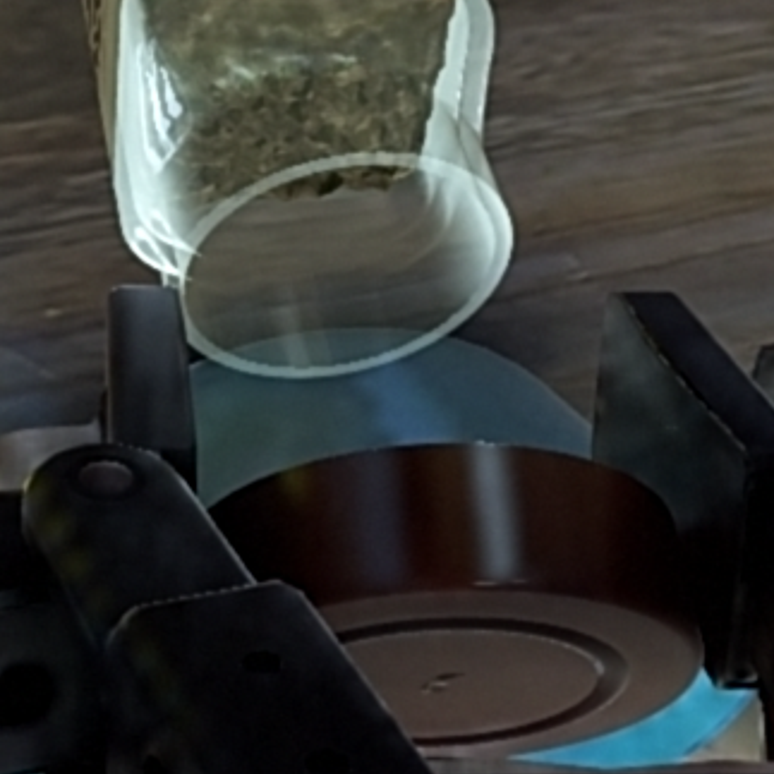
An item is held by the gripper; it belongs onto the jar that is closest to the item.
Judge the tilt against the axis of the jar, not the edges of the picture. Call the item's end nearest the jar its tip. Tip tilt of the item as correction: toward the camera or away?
As correction, the tip should be tilted 4° away from the camera.
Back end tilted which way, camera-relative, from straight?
Away from the camera.
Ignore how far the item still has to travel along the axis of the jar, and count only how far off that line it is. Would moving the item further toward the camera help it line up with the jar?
No
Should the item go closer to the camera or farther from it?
Farther
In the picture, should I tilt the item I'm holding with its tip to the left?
Yes
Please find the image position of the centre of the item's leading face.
[422, 552]
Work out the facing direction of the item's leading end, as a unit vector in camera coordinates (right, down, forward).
[0.01, -0.79, 0.62]
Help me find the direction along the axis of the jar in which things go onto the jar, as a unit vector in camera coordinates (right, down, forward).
[-0.11, -0.71, 0.70]
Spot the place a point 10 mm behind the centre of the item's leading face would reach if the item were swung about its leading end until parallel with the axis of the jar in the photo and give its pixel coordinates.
[451, 655]
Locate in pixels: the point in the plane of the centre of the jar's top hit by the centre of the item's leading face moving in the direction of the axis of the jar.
[333, 238]
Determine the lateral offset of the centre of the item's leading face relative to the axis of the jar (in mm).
6.1 mm
